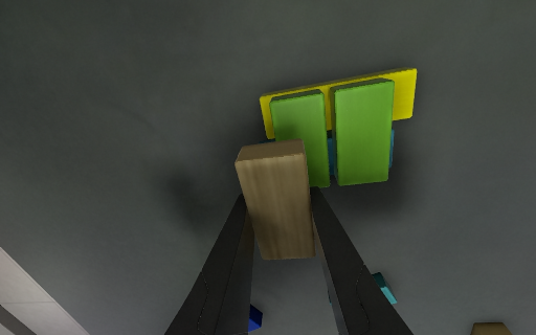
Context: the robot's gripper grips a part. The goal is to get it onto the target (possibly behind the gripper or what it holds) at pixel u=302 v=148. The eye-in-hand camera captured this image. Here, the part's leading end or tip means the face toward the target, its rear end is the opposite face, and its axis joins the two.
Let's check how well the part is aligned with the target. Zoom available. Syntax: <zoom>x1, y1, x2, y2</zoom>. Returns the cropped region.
<zoom>170, 40, 390, 260</zoom>
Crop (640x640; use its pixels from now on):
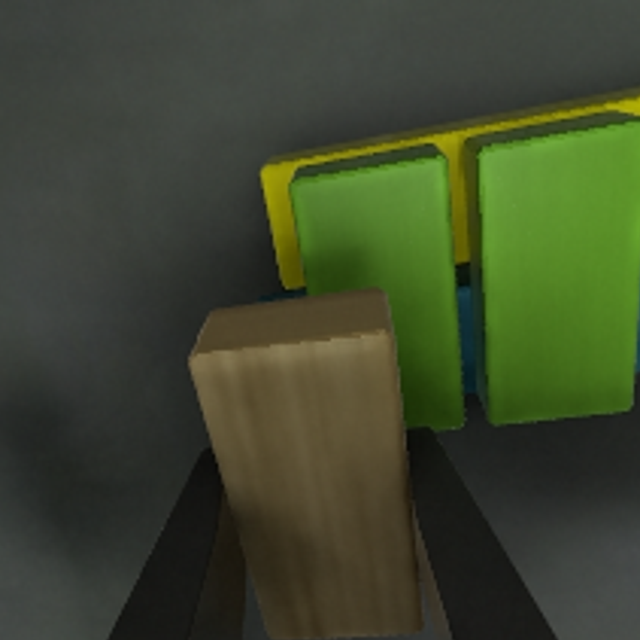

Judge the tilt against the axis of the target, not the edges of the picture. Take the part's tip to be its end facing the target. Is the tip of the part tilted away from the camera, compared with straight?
No

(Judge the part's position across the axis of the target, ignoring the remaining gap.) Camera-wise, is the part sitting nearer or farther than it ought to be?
farther

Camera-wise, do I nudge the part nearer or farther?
nearer

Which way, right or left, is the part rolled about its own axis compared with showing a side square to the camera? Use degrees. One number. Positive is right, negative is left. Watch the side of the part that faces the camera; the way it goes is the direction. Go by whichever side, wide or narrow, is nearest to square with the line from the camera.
-10

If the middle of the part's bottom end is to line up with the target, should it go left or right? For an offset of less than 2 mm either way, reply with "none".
Right

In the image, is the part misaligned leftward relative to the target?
Yes

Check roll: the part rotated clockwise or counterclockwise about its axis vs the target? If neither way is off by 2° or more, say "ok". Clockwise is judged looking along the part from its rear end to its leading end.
ok

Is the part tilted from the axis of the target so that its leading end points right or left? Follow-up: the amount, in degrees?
1° left

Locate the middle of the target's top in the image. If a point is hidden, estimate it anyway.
(383, 316)

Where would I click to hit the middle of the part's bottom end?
(322, 449)

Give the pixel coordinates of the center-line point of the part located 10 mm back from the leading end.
(321, 489)

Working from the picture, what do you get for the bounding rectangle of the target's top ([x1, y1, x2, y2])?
[284, 151, 467, 445]

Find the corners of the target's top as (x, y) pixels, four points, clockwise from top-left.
(284, 180), (449, 151), (467, 431), (332, 445)

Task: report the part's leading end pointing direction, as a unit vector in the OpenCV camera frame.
[0.08, -0.50, 0.86]

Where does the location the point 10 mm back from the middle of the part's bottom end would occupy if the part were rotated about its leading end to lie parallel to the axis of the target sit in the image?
(320, 486)

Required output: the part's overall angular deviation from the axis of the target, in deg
3
